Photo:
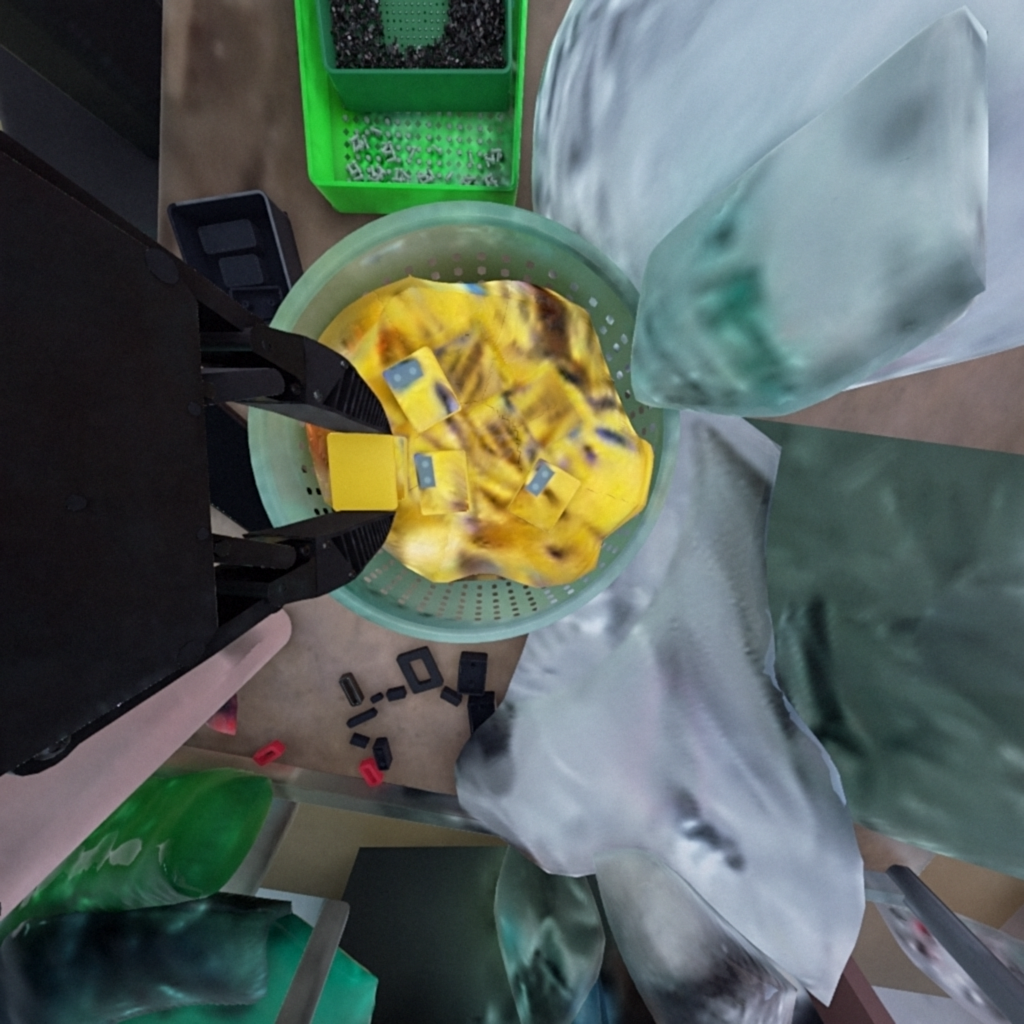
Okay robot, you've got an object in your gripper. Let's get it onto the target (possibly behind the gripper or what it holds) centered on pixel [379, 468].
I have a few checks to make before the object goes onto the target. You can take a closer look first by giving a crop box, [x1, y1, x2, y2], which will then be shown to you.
[290, 400, 430, 540]
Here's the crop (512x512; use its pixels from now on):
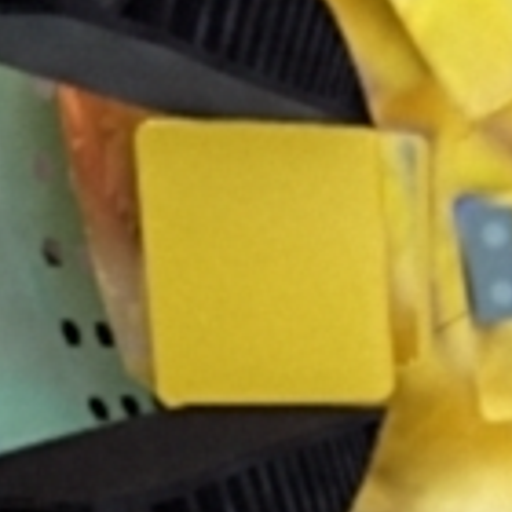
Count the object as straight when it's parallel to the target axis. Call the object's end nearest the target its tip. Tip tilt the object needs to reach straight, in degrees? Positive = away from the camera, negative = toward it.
-9°
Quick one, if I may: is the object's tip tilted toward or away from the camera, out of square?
Away
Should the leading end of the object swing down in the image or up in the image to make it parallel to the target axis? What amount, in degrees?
up, 4°
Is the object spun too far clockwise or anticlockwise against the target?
anticlockwise
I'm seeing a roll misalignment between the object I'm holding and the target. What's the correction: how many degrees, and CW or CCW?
4° CW
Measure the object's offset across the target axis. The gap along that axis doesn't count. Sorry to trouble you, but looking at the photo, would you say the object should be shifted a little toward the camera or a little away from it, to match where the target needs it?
away
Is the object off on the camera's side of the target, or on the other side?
the camera's side
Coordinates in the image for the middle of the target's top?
[325, 249]
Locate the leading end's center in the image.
[277, 264]
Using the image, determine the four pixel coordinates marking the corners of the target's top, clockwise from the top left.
[225, 123], [418, 137], [421, 369], [237, 357]
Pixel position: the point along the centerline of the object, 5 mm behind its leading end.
[266, 265]
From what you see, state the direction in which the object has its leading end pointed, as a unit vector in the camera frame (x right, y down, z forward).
[-0.14, -0.14, 0.98]
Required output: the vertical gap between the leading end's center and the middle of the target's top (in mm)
28.3 mm
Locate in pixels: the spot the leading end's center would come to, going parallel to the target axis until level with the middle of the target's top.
[346, 243]
